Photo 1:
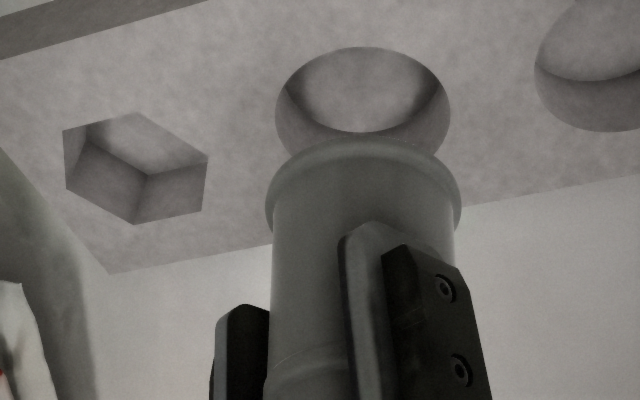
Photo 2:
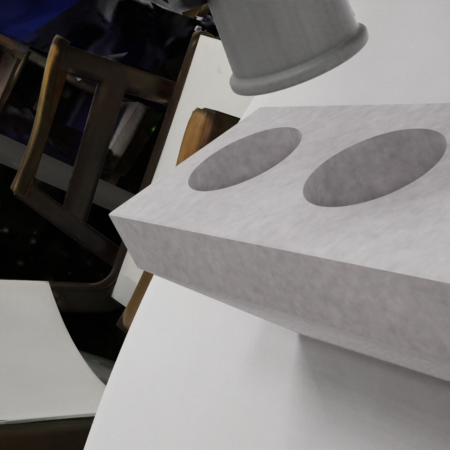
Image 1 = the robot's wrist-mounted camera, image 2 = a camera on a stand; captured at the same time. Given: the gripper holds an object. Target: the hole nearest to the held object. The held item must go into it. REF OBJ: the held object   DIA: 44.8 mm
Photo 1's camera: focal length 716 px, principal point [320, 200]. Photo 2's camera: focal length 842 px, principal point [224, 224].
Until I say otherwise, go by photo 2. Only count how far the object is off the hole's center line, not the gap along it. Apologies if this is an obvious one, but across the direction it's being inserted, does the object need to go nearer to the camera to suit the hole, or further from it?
further
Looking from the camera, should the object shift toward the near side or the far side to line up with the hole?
Far side
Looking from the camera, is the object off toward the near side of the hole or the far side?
Near side
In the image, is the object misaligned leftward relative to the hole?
Yes
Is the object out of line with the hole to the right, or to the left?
left
